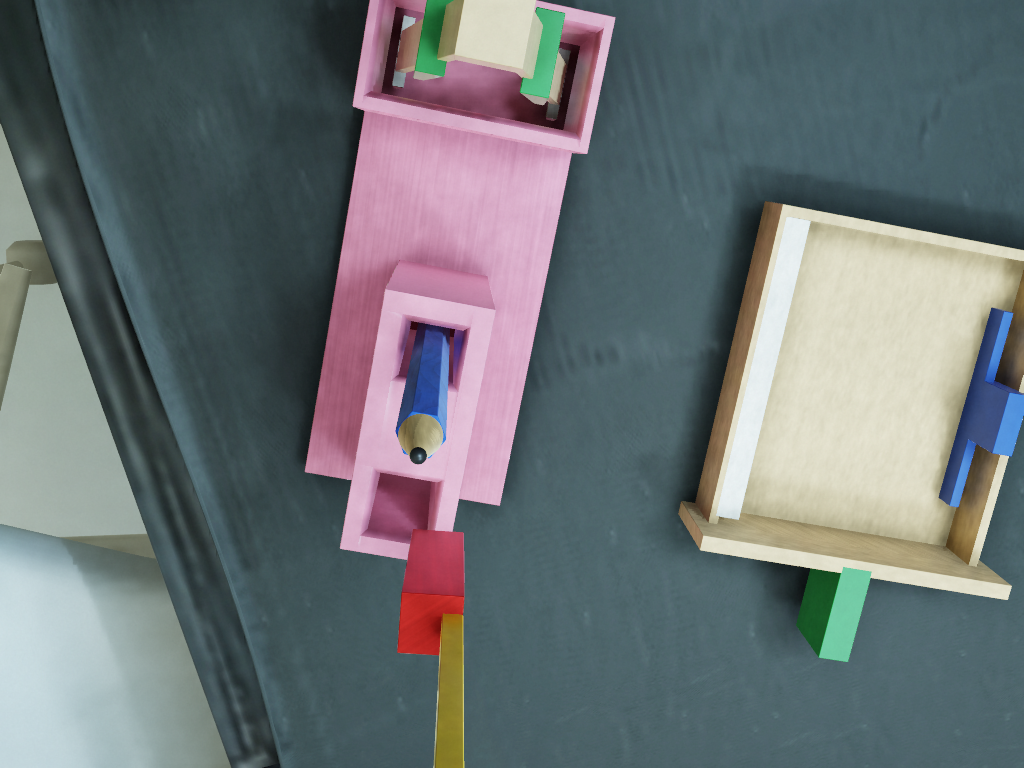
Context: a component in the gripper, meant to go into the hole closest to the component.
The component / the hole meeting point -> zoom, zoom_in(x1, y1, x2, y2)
zoom_in(280, 420, 540, 680)
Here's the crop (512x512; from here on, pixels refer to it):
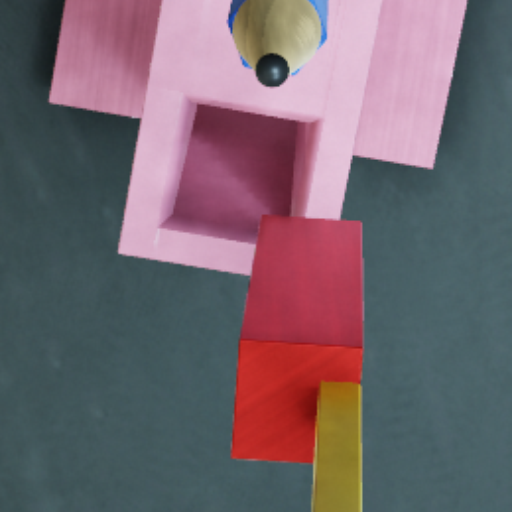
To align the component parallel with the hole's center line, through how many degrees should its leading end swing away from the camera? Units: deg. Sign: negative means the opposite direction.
-5
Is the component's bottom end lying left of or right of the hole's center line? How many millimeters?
right, 11.7 mm
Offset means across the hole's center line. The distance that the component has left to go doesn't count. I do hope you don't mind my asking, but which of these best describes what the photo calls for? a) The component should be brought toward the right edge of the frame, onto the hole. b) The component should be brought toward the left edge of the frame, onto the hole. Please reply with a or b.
b
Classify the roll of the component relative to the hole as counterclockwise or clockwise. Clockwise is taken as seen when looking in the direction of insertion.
counterclockwise
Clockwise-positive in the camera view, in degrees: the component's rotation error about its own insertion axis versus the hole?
-6°
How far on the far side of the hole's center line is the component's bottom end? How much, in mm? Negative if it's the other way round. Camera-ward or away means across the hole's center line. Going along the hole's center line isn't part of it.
4.4
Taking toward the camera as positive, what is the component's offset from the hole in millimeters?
-4.4 mm
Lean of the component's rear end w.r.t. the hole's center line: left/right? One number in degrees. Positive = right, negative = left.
-1
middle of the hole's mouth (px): (240, 172)
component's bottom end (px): (307, 266)
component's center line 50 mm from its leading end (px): (299, 376)
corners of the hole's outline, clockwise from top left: (183, 95), (320, 119), (296, 248), (160, 225)
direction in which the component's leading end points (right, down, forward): [-0.05, -0.12, 0.99]
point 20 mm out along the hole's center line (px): (234, 215)
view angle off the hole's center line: 19°
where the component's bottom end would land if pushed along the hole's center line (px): (310, 205)
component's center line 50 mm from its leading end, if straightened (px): (300, 412)
